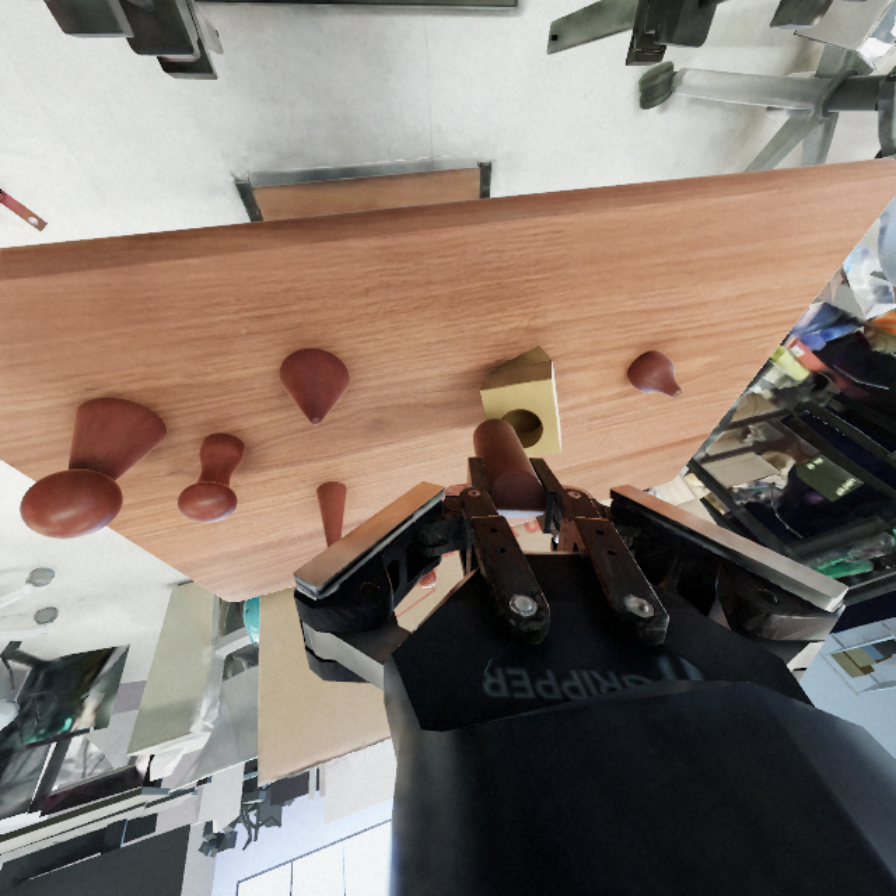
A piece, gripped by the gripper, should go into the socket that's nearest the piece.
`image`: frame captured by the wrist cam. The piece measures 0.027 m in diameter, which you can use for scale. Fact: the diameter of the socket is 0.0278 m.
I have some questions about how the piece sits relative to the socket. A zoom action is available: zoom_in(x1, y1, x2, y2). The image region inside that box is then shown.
zoom_in(380, 340, 600, 560)
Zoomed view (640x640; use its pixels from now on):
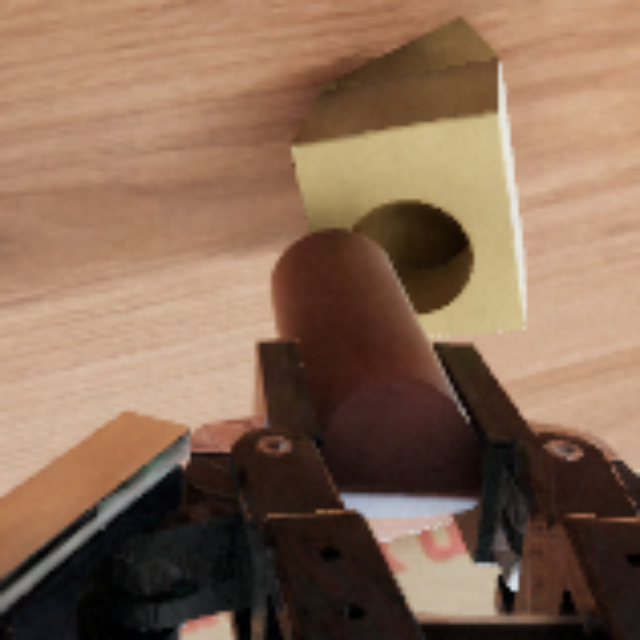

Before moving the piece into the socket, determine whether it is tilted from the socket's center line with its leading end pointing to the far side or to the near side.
Far side

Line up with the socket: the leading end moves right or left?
Right

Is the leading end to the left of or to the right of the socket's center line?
Left

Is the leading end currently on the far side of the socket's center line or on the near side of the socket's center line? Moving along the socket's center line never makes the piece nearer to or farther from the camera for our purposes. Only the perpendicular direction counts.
Far side

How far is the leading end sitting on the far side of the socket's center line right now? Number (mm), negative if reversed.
7

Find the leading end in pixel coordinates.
(331, 286)

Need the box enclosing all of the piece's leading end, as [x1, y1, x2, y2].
[269, 227, 393, 341]

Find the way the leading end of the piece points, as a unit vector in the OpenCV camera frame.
[0.00, -0.43, 0.90]

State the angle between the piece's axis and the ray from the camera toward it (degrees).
25°

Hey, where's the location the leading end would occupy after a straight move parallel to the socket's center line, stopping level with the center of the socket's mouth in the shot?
(336, 271)

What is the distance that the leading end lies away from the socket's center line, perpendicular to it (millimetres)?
16 mm
